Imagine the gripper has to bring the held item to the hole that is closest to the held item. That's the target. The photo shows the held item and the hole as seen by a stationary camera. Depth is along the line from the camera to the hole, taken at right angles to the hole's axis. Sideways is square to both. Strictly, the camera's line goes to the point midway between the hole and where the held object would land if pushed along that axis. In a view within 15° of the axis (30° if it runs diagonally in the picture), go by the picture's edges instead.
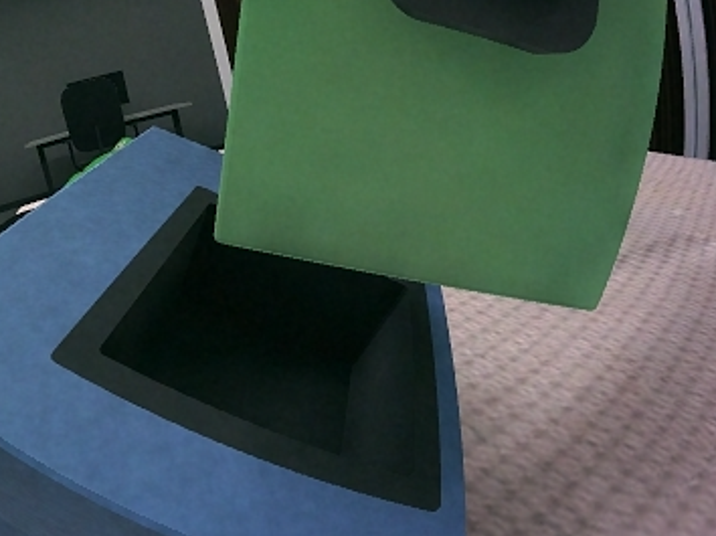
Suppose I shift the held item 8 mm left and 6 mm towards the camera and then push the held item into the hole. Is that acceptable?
Not yet. Tilt the held item's rear end 16° right and 6° towards the camera, pivoting on its leading end. Then make that move, and guide it straight in.
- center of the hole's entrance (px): [293, 315]
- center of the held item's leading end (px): [402, 216]
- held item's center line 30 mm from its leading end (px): [434, 32]
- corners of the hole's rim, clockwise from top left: [209, 201], [408, 286], [414, 479], [97, 351]
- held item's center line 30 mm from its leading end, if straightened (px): [486, 48]
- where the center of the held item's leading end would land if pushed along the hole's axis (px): [340, 319]
